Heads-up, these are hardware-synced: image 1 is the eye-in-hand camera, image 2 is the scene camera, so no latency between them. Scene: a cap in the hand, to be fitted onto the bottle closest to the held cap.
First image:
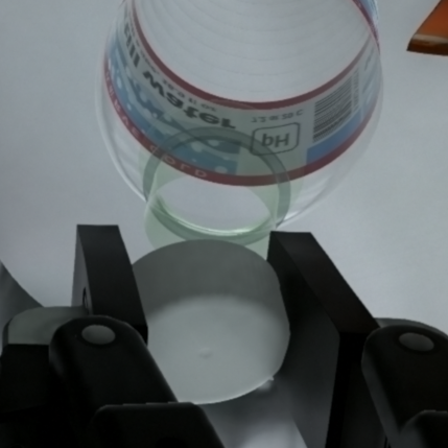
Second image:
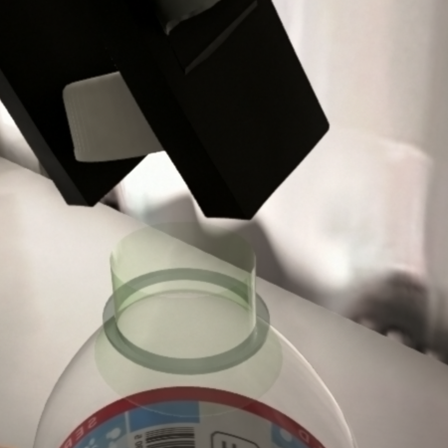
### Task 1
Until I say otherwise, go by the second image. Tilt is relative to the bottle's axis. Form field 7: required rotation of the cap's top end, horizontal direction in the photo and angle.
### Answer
Right, 9°
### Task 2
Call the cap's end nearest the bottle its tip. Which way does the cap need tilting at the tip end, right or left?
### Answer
Left
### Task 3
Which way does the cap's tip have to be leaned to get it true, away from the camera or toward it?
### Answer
Away
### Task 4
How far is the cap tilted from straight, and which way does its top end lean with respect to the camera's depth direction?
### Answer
13 degrees, top end away from the camera
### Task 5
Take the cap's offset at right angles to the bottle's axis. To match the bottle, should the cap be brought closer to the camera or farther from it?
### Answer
Farther
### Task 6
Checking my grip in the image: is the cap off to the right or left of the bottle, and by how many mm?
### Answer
Left, 1.9 mm
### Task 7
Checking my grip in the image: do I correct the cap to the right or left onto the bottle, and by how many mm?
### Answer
Right, 1.9 mm
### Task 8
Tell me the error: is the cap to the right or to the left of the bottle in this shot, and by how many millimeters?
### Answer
To the left, 1.9 millimeters
